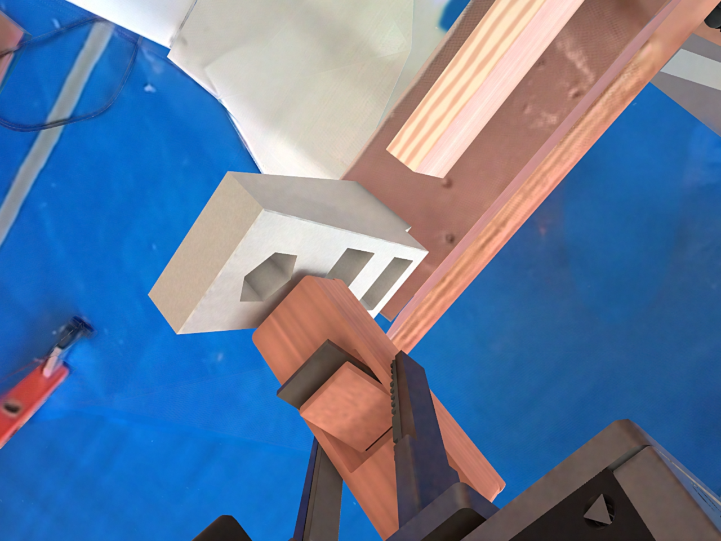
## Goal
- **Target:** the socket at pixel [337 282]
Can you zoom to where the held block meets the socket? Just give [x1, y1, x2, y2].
[20, 141, 420, 541]
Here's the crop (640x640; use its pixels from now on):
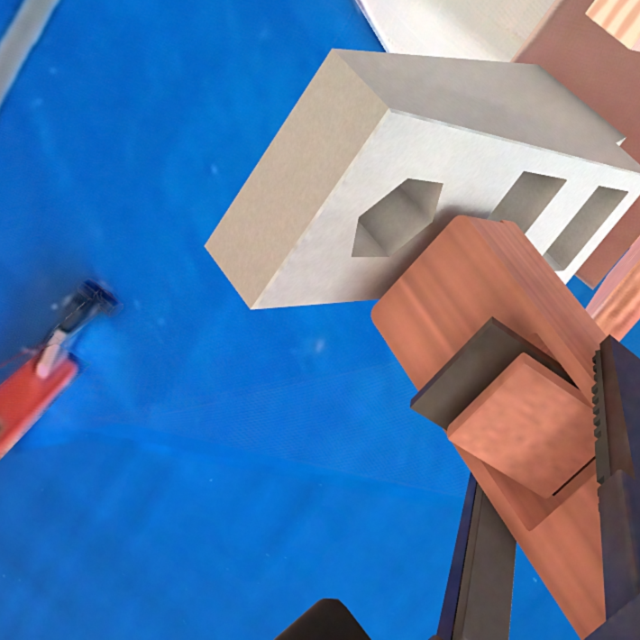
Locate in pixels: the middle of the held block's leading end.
(443, 265)
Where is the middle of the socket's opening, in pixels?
(507, 226)
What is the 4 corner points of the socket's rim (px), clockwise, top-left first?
(523, 171), (567, 179), (493, 273), (442, 276)
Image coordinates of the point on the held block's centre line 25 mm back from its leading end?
(493, 334)
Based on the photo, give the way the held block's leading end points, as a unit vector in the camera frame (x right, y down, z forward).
[-0.59, -0.70, 0.40]
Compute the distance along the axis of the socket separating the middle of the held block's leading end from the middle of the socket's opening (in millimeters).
4 mm
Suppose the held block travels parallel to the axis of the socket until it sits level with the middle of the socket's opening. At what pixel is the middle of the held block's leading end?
(434, 255)
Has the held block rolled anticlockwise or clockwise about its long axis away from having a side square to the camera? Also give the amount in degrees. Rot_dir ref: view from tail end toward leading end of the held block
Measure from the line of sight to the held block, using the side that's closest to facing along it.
Anticlockwise, 26°
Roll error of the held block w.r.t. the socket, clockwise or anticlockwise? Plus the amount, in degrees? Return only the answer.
Clockwise, 3°
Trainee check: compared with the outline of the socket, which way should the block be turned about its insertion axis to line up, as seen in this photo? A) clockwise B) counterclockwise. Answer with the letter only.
B
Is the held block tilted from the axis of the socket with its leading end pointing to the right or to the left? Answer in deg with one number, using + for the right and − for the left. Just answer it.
5
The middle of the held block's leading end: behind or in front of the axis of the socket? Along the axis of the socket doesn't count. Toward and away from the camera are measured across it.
In front
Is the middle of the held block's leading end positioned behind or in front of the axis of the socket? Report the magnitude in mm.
In front, 20 mm
